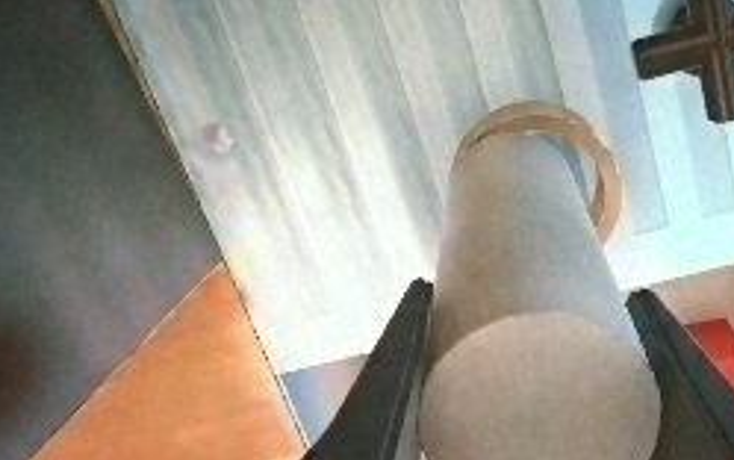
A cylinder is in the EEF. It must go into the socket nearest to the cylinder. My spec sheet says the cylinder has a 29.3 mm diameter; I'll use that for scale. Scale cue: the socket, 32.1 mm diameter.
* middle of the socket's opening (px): [534, 200]
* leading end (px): [510, 193]
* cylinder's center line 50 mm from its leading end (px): [522, 286]
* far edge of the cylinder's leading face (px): [518, 252]
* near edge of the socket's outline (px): [527, 131]
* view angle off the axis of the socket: 19 degrees
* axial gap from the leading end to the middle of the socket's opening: 0.3 mm
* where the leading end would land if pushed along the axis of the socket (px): [510, 193]
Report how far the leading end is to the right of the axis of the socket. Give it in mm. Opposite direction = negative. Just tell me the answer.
-5.3
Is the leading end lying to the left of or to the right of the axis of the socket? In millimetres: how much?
left, 5.3 mm
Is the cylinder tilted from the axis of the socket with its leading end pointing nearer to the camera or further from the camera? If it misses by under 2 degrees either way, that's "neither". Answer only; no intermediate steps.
neither
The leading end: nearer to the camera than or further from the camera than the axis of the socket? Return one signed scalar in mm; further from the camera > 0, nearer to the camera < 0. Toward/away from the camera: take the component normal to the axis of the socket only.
-2.3
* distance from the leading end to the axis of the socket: 5.8 mm
